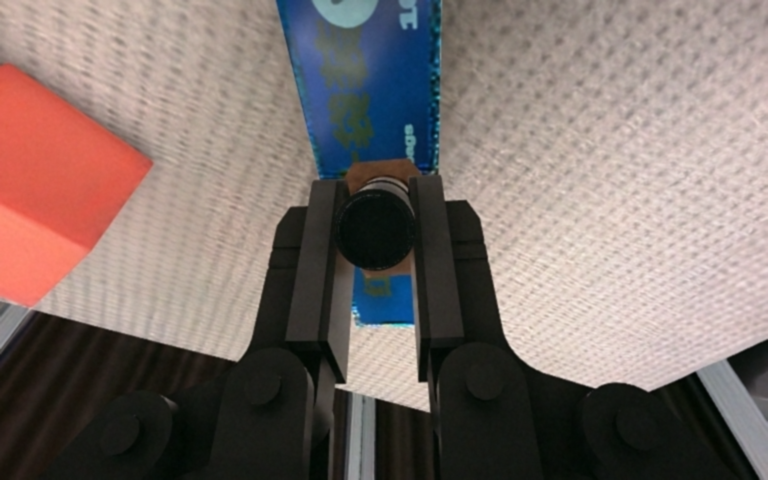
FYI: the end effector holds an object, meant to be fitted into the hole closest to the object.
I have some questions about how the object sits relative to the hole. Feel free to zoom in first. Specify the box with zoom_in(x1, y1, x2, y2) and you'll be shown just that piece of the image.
zoom_in(260, 0, 590, 330)
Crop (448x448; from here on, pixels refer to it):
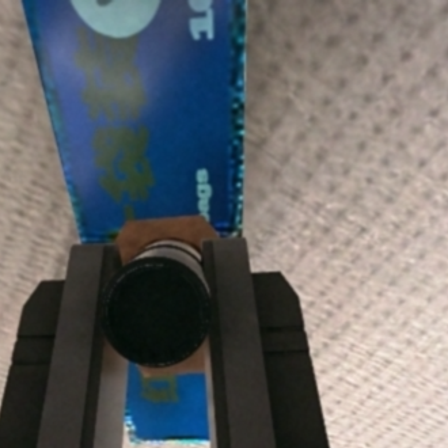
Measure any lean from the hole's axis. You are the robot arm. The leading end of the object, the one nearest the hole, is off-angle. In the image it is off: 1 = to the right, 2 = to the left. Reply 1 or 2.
1
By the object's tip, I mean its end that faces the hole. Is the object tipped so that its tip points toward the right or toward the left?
Its tip points toward the right.
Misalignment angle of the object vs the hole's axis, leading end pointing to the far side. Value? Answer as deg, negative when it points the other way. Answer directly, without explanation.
26
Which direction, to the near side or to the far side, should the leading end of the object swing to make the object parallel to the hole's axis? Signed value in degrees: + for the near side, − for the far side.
26
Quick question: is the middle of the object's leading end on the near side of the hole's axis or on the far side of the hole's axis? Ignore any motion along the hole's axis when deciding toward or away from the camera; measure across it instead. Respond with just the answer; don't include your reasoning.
Near side
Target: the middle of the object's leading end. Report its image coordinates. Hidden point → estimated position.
(169, 280)
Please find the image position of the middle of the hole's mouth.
(168, 279)
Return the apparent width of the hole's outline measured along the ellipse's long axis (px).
93
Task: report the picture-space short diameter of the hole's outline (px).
87
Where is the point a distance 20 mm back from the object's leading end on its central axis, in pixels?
(164, 291)
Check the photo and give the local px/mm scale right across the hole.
4.7
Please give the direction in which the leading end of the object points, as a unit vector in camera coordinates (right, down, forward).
[0.04, -0.17, 0.98]
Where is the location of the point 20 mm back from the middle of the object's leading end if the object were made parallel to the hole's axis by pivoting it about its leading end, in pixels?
(164, 238)
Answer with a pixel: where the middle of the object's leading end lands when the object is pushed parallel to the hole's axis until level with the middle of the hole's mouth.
(170, 288)
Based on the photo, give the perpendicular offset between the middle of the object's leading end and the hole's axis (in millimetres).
2.1
